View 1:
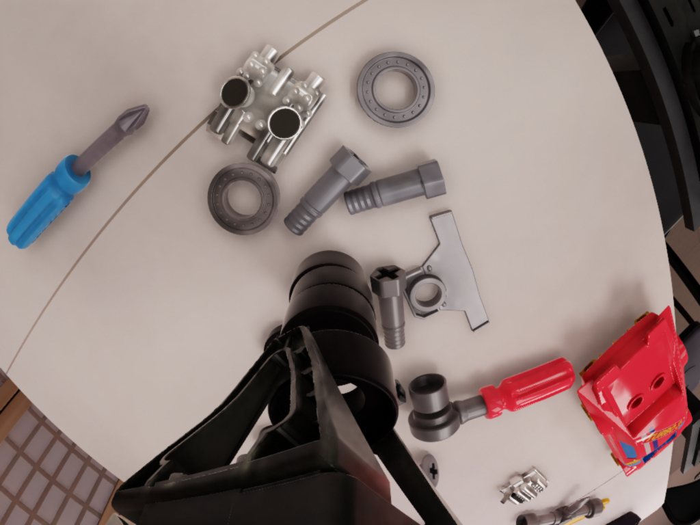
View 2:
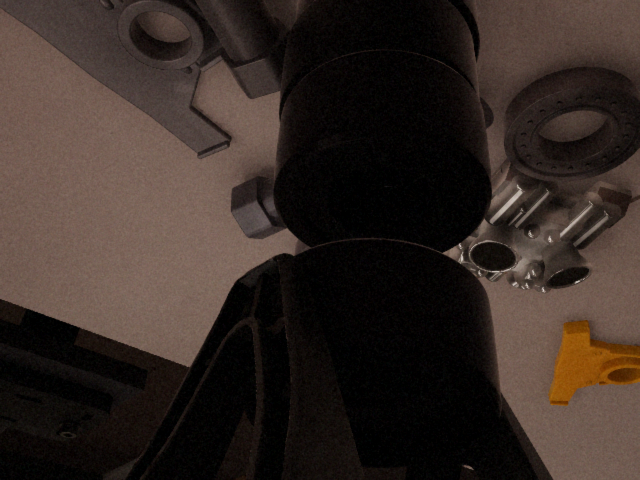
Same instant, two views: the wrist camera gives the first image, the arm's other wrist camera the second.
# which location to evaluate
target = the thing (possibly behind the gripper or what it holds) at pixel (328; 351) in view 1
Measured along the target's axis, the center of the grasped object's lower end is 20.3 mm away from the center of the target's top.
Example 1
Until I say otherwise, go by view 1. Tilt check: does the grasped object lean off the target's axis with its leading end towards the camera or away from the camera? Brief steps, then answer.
If it were straight, the grasped object would be seen about 39° from end-on
It's seen about 44° from end-on
Its back end leans 44 - 39 = 5° away from the camera, so its leading end points towards the camera
Answer: Towards
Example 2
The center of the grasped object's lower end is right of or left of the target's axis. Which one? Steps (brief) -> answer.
Leading end at (334, 372), target at (328, 351)
Gap along the axis ≈ 20.3 mm
Pushed straight on, it lands at (334, 342)
Its miss has a component of 5.6 px right
Scale that way ≈ 2.29 px/mm
Offset = 5.6 / 2.29 = 2.4 mm
Answer: Right
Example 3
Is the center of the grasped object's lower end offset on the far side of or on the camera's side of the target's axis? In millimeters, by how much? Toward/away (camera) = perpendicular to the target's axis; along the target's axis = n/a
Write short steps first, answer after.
View 1: leading end at (334, 372), target at (328, 351)
View 2: leading end at (371, 307), target at (381, 209)
Let g be the gap along the axis, d the offset away from view 1's camera, and s the offset to the right in view 1
s ≈ 2.4 mm
In view 1 it looks 8.1 mm out along the axis: 0.59 g + 0.81 d - 0.01 s = 8.1
In view 2 it looks 19.1 mm out along the axis: 0.79 g - 0.61 d + 0.08 s = 19.1
Solving: g = 20.3 mm, d = -4.7 mm
Answer: 4.7 mm to the camera's side
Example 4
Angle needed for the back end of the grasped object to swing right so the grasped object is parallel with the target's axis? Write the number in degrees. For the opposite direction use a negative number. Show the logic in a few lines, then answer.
Leading end at (334, 372)
10 mm back along its center line: (333, 391)
If it were straight, that would be at (333, 389)
The difference has a component of 0.2 px left
At about 2.74 px/mm, that's 0.2 / 2.74 = 0.1 mm
Its back end leans asin(0.1 / 10) = 1° that way, so its leading end points right
Answer: 1
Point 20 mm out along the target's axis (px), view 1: (327, 380)
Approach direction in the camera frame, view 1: [-0.03, -0.38, 0.93]
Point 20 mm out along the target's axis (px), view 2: (380, 292)
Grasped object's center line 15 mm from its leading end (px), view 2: (370, 375)
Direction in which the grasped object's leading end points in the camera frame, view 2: [0.06, -0.76, 0.64]
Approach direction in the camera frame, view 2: [0.05, -0.82, 0.58]
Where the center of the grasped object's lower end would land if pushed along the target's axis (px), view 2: (372, 223)
